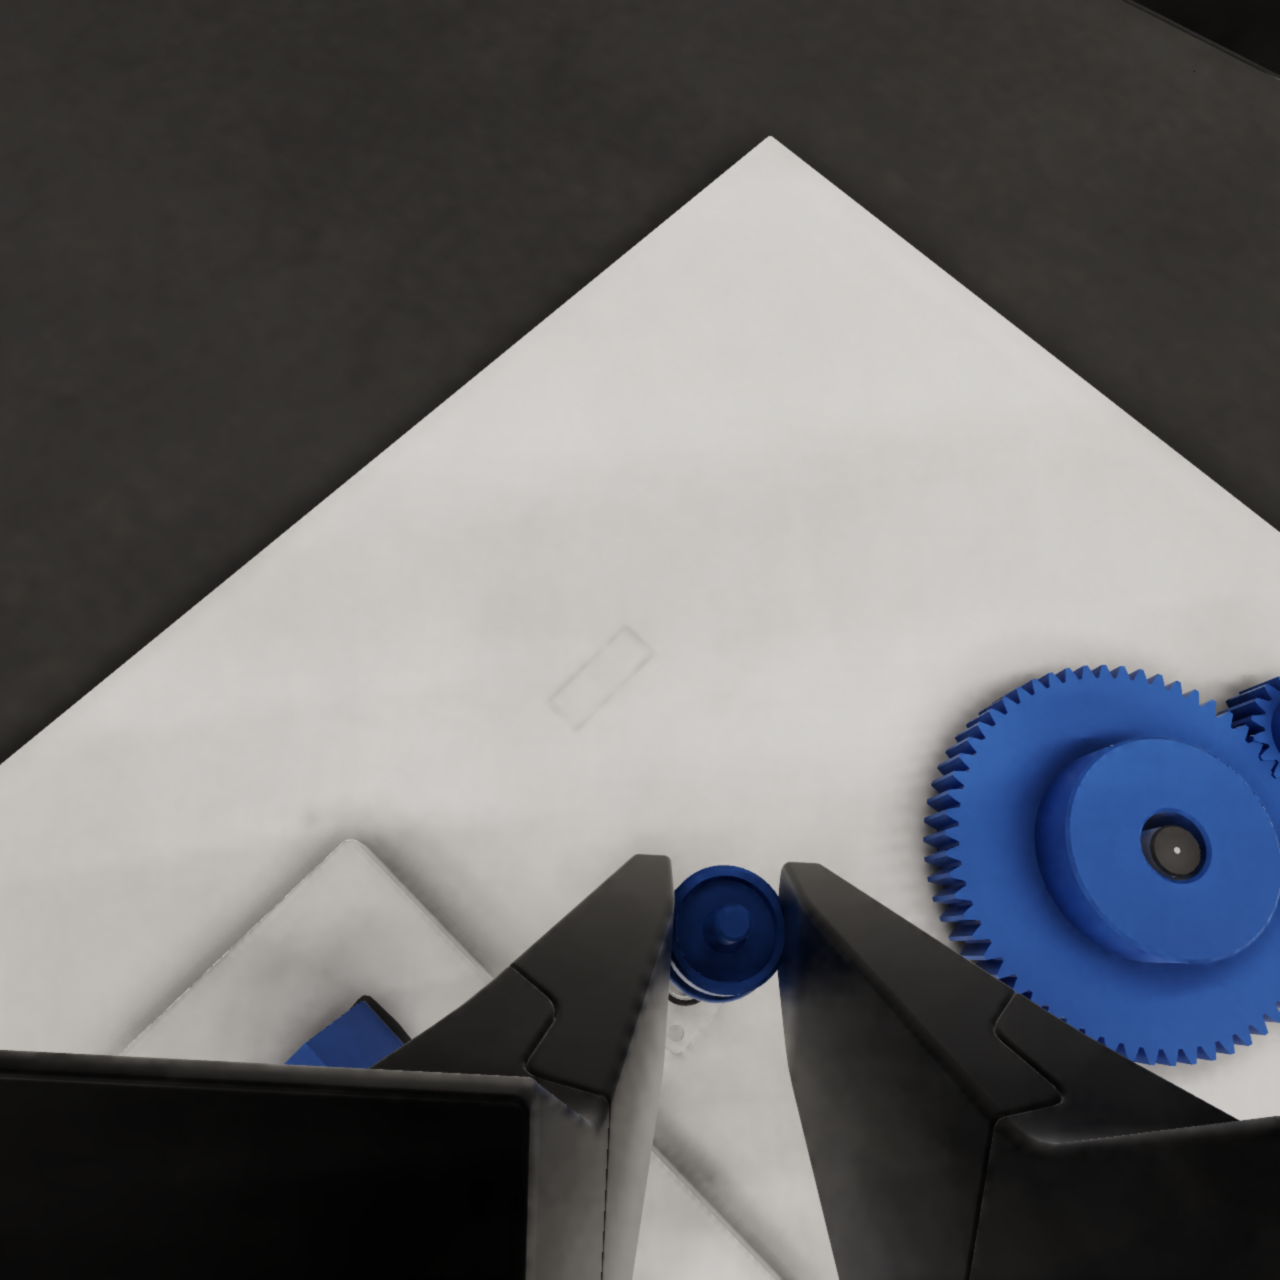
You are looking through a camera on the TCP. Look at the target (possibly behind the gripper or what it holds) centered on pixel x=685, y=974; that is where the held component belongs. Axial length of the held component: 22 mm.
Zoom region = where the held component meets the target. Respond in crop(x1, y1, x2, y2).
crop(590, 810, 820, 1040)
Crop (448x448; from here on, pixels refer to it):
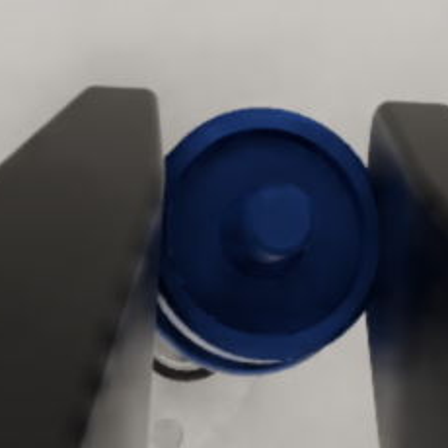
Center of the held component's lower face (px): (241, 251)
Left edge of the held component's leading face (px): (124, 251)
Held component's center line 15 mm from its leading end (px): (266, 229)
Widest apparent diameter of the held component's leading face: 246 px
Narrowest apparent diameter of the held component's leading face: 231 px
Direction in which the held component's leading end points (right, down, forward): [-0.02, 0.37, 0.93]
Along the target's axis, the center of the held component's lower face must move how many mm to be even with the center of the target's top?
Hard to tell from nearly end-on: roughly 20 to 35 mm. A side view would help.
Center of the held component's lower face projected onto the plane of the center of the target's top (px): (193, 258)
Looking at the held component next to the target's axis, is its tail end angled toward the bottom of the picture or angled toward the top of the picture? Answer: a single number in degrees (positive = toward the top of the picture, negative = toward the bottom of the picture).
+3
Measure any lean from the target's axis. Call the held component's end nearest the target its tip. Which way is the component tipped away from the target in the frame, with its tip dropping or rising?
dropping
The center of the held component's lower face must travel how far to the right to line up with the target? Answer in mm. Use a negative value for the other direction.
-0.6
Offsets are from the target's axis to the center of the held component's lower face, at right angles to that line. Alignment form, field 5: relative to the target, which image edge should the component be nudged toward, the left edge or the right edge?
Left edge
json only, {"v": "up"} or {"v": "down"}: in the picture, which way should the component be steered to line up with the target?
{"v": "down"}
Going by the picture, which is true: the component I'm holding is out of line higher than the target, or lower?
higher
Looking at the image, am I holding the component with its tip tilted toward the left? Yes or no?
No
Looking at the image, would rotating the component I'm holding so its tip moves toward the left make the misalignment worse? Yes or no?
No
